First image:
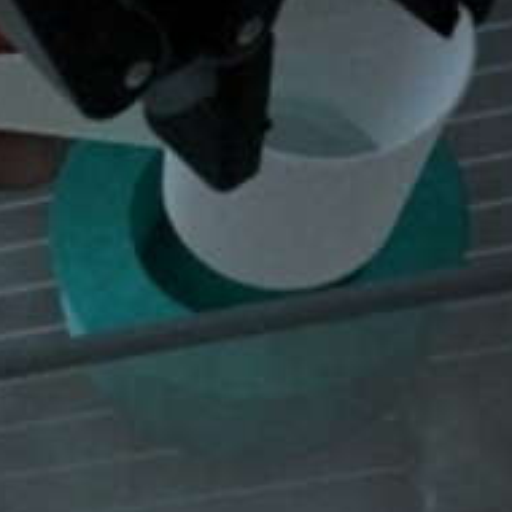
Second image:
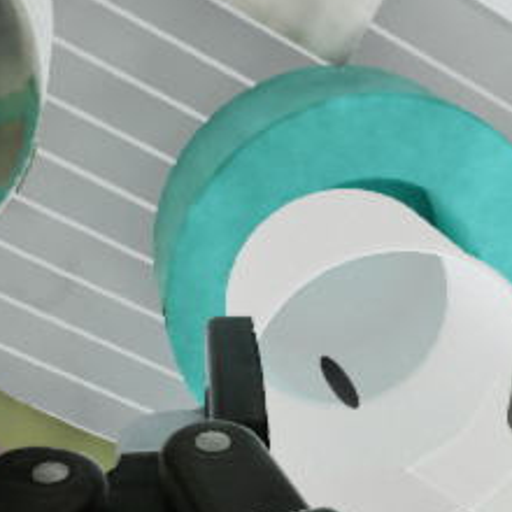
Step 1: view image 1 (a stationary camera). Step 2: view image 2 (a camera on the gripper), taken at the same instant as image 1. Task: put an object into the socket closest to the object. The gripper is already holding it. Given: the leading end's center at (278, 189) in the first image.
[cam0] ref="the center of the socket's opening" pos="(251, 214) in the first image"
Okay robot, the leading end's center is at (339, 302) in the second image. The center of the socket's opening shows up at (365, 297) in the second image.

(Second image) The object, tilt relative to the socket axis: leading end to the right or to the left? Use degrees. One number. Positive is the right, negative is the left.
+4
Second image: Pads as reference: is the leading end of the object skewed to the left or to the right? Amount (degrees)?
0°
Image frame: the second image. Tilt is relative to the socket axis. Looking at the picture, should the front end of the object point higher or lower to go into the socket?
higher
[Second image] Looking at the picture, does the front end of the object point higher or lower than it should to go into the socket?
lower
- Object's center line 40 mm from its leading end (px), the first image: (313, 68)
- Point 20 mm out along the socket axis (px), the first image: (254, 160)
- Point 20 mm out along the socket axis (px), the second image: (394, 335)
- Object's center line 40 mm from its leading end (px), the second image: (379, 375)
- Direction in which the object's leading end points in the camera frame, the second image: [-0.03, -0.35, 0.94]
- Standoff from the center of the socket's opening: 3.3 mm
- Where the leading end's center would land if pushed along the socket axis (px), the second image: (335, 296)
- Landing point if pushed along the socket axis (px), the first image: (278, 197)
